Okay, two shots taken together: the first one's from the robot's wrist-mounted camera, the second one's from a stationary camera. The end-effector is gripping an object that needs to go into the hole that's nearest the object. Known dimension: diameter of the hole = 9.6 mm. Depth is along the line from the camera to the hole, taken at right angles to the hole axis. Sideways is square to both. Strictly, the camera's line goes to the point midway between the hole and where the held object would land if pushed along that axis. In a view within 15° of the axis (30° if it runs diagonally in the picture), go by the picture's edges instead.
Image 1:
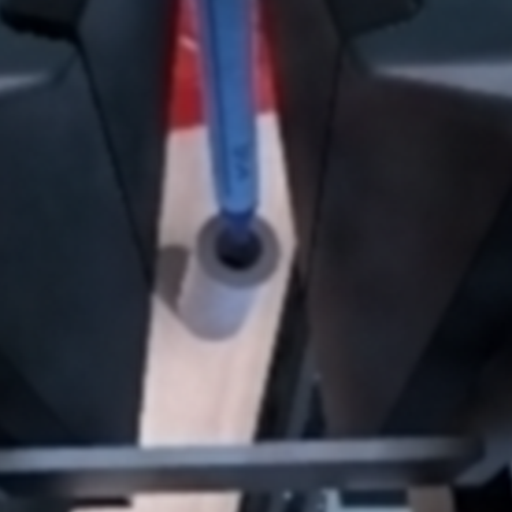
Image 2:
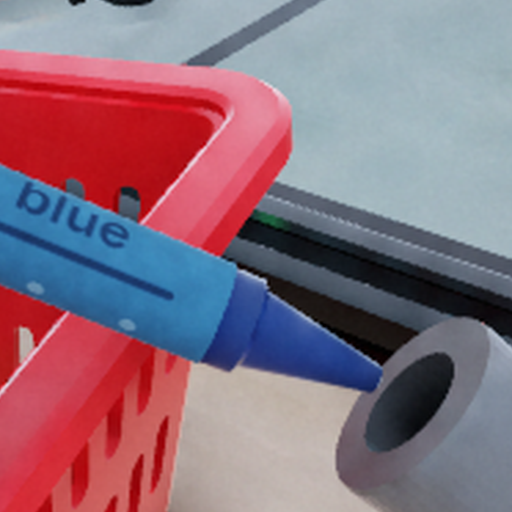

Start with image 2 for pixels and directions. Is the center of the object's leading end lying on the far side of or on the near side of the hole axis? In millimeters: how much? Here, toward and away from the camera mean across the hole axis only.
Far side, 0.4 mm

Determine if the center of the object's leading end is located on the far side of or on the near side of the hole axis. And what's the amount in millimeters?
Far side, 0.4 mm

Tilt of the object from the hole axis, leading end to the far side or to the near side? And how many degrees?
Near side, 7°

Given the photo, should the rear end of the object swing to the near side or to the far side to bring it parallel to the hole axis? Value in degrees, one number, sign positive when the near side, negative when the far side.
+7

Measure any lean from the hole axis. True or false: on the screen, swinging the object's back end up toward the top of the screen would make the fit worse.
False

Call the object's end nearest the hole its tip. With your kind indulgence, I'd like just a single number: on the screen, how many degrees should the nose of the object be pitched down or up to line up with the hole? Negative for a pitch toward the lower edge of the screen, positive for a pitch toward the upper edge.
-16°
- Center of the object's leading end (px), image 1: (241, 240)
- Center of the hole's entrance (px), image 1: (238, 247)
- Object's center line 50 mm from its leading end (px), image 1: (224, 27)
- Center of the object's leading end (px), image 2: (380, 381)
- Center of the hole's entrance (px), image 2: (407, 402)
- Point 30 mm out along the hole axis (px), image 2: (102, 152)
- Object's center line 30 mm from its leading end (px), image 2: (12, 230)
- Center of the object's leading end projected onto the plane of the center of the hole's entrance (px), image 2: (405, 402)
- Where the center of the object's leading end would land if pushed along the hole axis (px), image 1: (238, 245)

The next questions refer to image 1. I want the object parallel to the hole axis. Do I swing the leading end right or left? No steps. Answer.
Left
